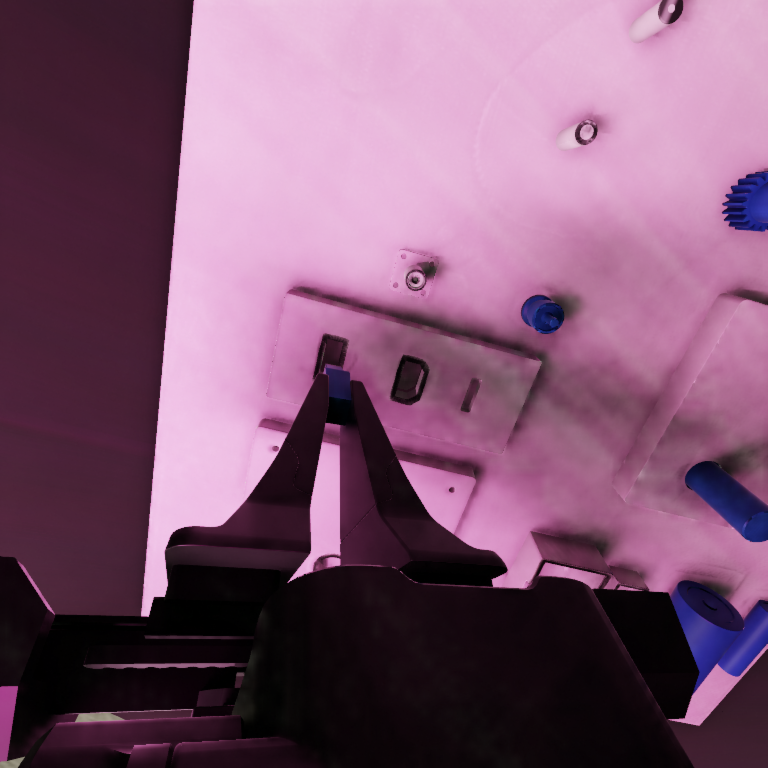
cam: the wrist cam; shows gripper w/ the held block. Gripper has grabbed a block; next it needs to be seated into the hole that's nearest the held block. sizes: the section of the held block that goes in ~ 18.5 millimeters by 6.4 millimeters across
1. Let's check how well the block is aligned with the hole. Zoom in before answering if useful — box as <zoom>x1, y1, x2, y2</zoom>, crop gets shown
<zoom>250, 320, 380, 450</zoom>
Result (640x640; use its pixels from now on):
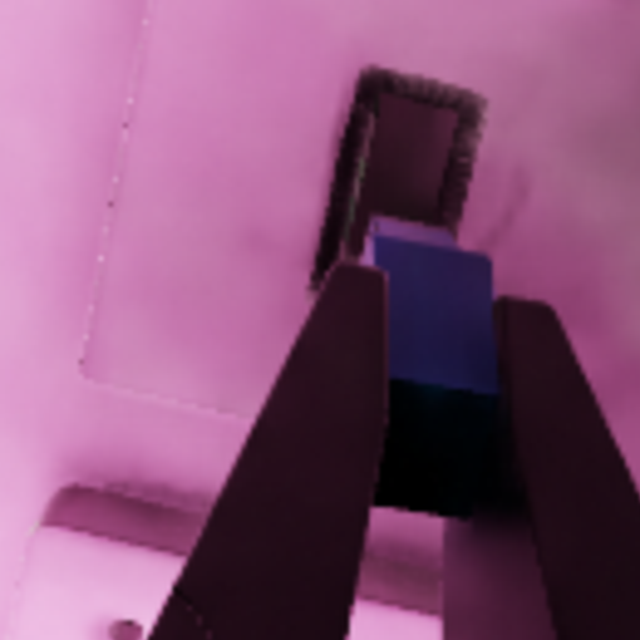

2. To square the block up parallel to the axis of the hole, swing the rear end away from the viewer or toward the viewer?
Away

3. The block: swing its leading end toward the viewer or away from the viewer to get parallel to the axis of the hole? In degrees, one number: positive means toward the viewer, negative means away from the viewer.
7.6

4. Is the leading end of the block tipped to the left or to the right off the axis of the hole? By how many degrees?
Left, 11.1 degrees

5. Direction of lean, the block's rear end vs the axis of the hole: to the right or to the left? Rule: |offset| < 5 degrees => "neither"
Right

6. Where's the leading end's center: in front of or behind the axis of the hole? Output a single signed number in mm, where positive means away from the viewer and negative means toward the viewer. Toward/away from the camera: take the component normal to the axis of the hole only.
3.1

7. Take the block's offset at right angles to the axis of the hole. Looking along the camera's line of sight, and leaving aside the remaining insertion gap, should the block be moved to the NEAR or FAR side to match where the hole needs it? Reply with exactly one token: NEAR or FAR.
NEAR

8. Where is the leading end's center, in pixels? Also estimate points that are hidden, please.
[385, 327]

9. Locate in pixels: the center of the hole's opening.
[394, 201]

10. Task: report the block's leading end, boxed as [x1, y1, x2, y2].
[322, 214, 449, 437]

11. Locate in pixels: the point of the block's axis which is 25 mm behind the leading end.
[422, 441]

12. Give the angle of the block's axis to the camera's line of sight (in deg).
19.9 degrees

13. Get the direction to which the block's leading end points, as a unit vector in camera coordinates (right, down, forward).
[-0.22, -0.32, 0.92]

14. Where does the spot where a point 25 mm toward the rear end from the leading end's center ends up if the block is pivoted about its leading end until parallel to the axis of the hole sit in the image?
[343, 463]

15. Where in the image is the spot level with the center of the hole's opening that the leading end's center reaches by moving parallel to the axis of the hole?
[412, 241]
